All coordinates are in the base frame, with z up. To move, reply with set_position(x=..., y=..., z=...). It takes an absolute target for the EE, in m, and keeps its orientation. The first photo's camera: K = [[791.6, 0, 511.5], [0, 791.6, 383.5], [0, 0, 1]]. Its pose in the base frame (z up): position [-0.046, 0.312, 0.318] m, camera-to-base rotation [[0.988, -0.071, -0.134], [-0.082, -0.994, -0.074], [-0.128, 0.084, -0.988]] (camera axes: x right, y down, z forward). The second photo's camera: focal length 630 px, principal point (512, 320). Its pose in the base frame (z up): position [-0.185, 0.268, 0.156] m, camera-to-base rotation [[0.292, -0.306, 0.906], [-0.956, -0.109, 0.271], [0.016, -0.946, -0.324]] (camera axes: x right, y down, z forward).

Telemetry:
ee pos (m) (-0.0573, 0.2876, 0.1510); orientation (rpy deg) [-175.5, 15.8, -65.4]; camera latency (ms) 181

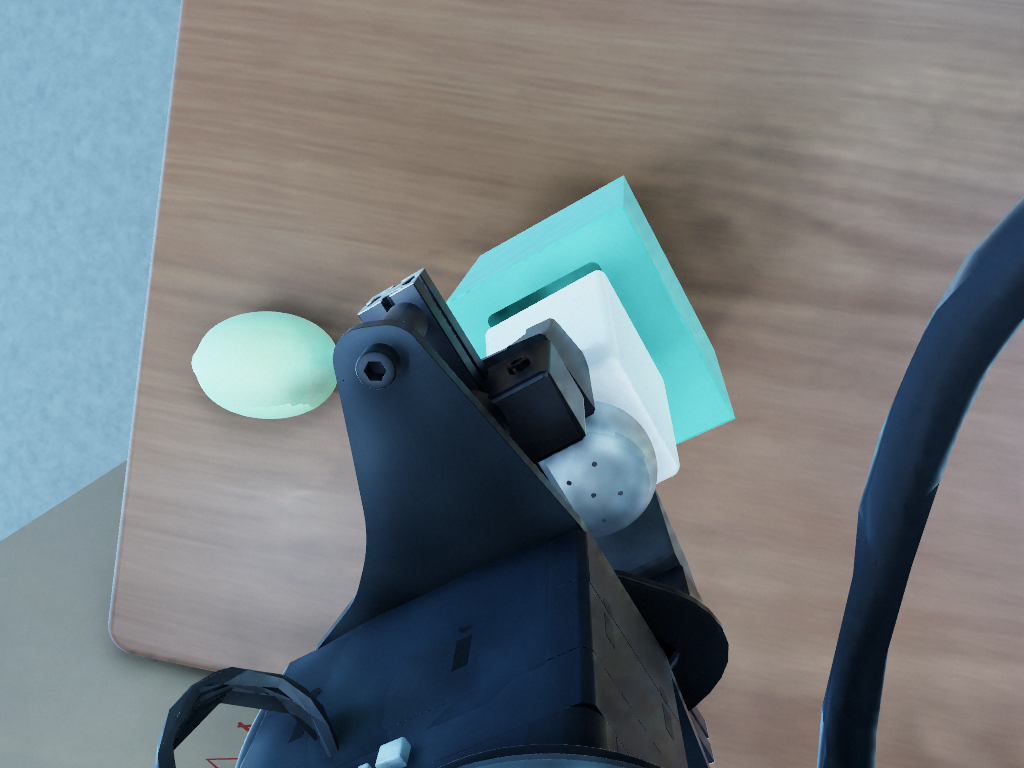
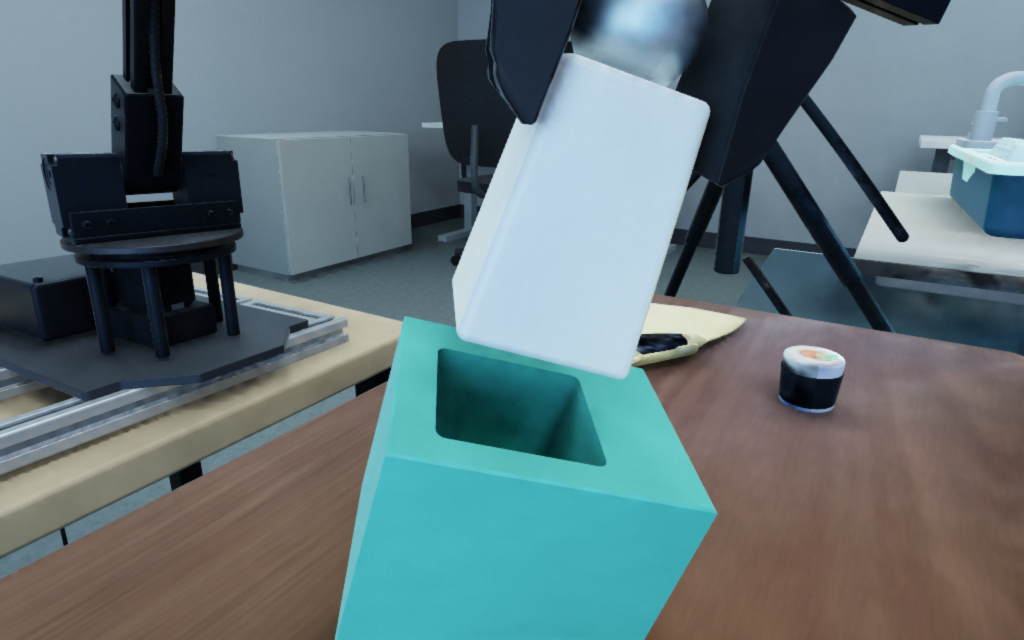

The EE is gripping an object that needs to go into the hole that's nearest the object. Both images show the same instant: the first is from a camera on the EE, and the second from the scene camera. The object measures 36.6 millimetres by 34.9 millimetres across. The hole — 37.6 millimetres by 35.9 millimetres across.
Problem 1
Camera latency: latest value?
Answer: 181 ms
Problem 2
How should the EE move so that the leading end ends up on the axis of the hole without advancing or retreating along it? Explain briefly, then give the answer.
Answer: Now at (-0.0573, 0.2876, 0.1510)
Move by (-0.0023, -0.0025, -0.0009)
x: -0.0573 - 0.0023 = -0.0596
y: 0.2876 - 0.0025 = 0.2851
z: 0.1510 - 0.0009 = 0.1501
=> set_position(x=-0.0596, y=0.2851, z=0.1501)
